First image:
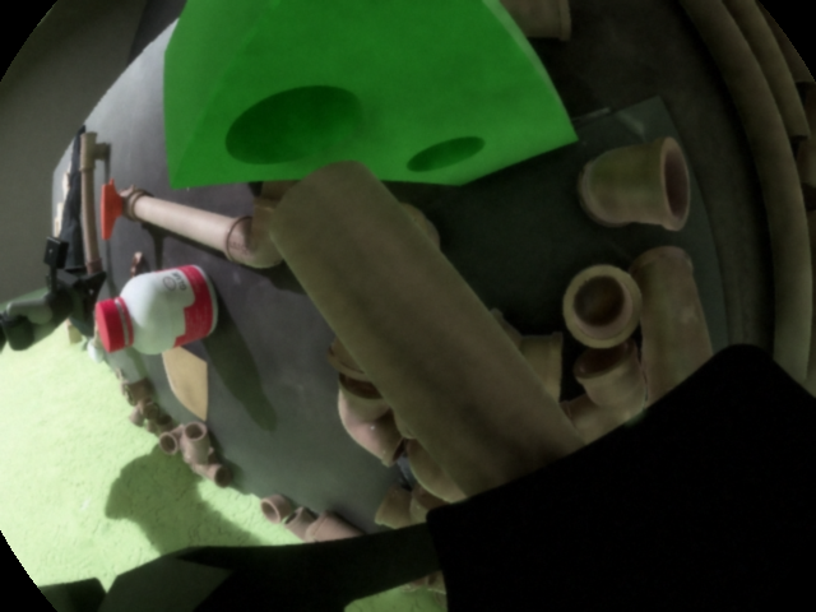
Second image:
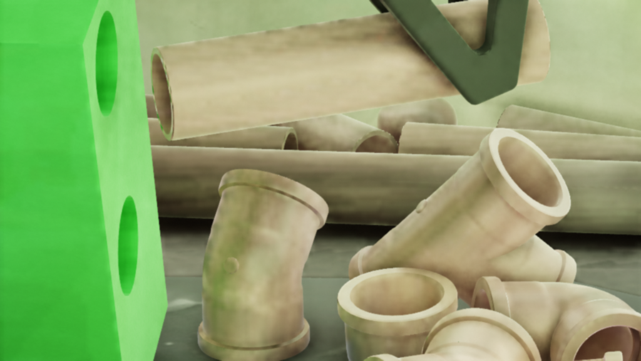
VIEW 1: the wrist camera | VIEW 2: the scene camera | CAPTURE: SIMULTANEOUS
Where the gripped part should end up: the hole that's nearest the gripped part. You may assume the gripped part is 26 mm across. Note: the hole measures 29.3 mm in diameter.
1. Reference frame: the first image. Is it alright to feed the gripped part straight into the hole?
No. Tilt the gripped part's rear end 17.4° left and 16.1° to the far side, pivoting on its leading end. Shift the gripped part 8.0 mm to the near side. Then slide it straight in.
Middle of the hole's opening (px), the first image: (295, 130)
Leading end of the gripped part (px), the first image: (321, 206)
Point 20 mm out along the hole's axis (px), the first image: (319, 217)
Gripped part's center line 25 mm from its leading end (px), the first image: (390, 295)
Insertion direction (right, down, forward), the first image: [-0.31, -0.95, -0.10]
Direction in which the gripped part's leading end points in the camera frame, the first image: [-0.61, -0.78, 0.11]
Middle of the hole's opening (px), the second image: (106, 64)
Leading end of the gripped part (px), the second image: (161, 94)
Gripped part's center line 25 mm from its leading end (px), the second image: (249, 80)
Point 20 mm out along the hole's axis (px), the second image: (178, 65)
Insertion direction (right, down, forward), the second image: [-0.99, -0.02, 0.12]
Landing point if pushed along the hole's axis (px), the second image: (105, 93)
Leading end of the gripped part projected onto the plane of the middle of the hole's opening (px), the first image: (304, 145)
